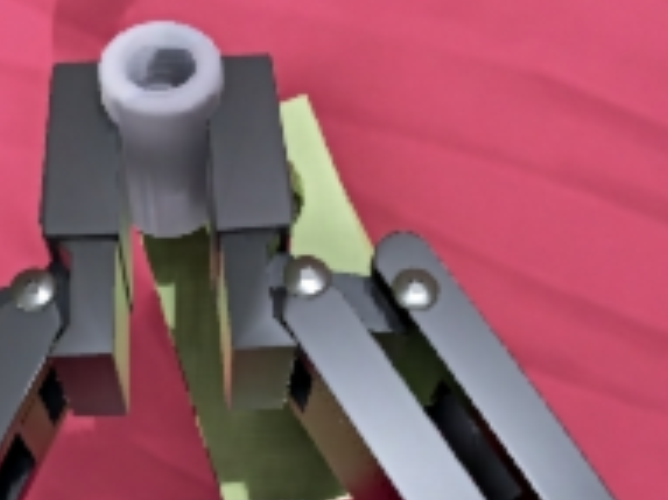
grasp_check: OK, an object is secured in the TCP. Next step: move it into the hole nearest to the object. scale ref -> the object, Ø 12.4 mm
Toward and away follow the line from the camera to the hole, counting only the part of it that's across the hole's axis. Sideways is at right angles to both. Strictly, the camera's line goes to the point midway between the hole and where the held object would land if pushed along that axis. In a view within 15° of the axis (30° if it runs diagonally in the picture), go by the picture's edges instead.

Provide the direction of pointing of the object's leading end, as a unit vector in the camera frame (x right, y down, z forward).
[-0.02, 0.53, 0.85]
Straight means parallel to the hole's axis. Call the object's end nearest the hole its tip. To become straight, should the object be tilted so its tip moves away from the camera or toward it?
It should be tilted so its tip moves away from the camera.
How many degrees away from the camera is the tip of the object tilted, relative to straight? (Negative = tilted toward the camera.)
-7°
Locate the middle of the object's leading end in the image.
(168, 196)
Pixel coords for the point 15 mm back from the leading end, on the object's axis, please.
(163, 121)
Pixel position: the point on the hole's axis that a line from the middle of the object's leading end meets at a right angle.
(244, 183)
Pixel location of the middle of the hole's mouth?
(250, 196)
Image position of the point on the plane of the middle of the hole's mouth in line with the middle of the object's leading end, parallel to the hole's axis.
(176, 208)
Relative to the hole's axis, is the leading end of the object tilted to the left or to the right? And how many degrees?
15 degrees left
